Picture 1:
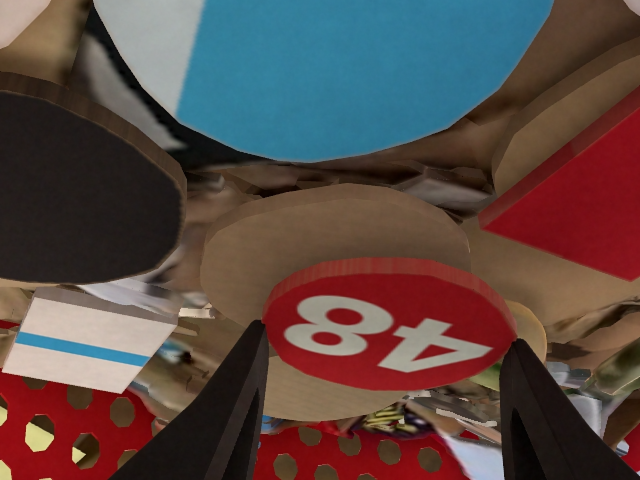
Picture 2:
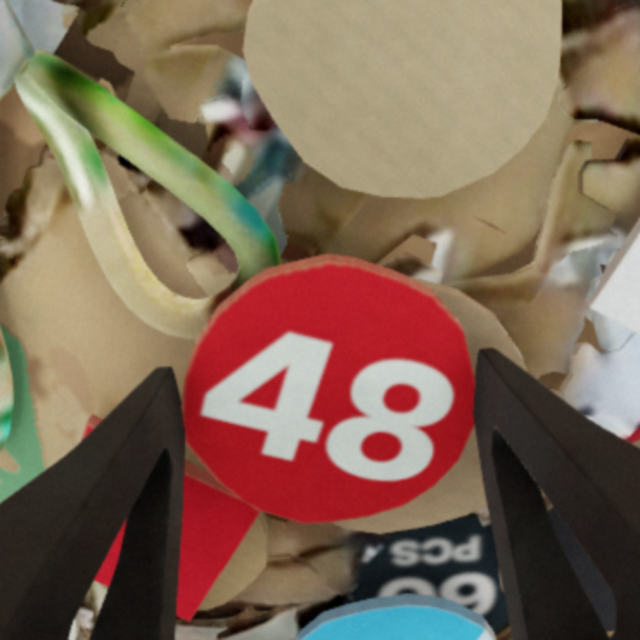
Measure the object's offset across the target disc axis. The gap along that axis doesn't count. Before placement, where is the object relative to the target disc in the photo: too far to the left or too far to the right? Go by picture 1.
It's too far to the right.

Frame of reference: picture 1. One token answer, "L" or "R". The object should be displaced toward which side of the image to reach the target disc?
L

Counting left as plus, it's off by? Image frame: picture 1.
-11.6 mm

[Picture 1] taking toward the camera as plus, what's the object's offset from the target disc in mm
-10.1 mm

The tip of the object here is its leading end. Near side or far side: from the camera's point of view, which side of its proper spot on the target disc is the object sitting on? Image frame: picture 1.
Far side

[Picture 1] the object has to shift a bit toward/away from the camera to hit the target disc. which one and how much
toward, 10.1 mm

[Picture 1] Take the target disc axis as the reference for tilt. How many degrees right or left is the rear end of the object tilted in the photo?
6° left.

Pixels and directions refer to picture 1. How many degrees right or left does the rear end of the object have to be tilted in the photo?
6° right.

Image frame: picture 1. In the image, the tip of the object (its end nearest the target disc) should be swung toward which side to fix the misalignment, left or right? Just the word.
left
